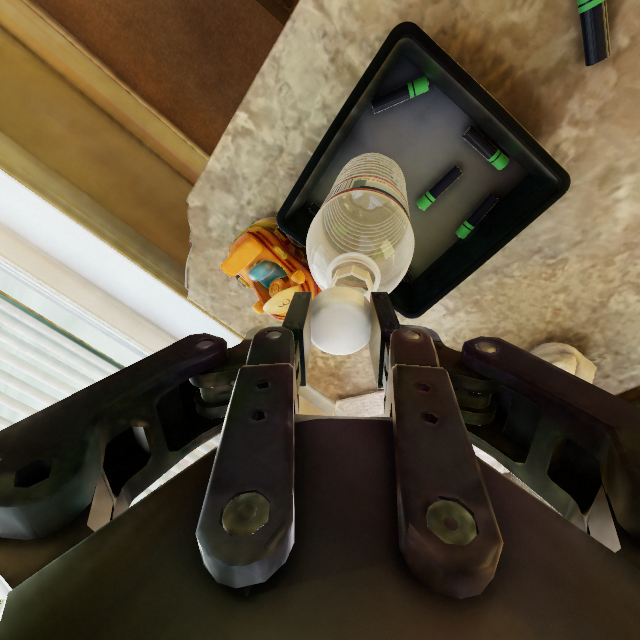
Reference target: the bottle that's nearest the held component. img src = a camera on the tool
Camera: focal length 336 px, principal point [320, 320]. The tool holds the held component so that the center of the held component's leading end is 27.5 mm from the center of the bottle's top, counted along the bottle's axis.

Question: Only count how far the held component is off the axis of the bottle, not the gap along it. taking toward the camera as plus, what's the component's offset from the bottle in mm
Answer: +4.7 mm

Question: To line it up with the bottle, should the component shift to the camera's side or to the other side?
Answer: the other side

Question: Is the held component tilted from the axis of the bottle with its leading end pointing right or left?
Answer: left

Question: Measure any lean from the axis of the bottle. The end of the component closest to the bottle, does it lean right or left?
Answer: It leans left.

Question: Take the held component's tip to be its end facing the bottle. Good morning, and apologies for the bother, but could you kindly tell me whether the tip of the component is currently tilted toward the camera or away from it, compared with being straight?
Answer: Away
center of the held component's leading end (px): [339, 315]
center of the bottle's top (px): [350, 292]
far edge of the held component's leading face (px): [335, 341]
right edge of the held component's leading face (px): [371, 319]
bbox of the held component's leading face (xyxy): [307, 286, 372, 341]
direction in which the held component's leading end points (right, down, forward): [0.04, -0.53, 0.85]
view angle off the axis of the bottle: 31 degrees
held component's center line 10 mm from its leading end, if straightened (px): [336, 330]
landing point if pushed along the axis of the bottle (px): [347, 282]
